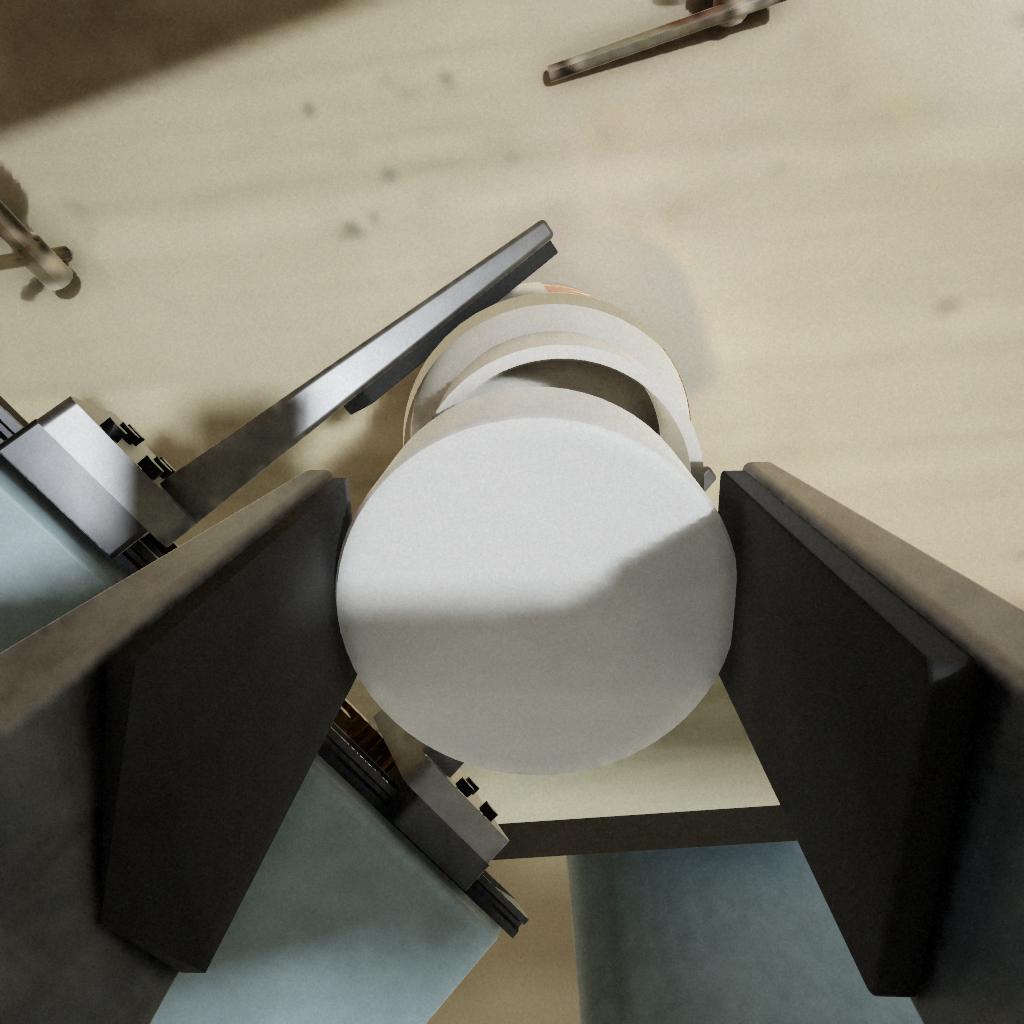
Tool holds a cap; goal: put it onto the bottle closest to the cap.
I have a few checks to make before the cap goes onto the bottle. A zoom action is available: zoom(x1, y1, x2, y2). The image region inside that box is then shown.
zoom(220, 230, 800, 810)
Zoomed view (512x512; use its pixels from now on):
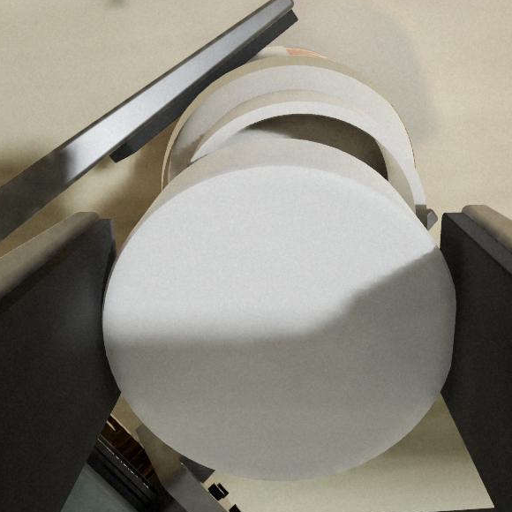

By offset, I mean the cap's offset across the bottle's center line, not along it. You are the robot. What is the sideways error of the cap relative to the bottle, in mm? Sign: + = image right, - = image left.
-4.4 mm

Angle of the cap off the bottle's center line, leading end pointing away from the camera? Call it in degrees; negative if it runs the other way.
2

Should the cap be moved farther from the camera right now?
No

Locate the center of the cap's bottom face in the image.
(278, 286)

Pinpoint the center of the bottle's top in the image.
(298, 232)

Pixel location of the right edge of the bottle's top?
(429, 221)

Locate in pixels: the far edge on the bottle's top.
(306, 344)

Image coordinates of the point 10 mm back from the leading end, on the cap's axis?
(278, 311)

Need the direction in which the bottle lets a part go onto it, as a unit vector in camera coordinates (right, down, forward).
[0.02, -0.37, 0.93]

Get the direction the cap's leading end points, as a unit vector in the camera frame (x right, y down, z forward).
[0.03, -0.34, 0.94]

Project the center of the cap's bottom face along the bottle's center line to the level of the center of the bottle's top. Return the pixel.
(277, 273)

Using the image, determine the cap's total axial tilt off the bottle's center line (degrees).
2
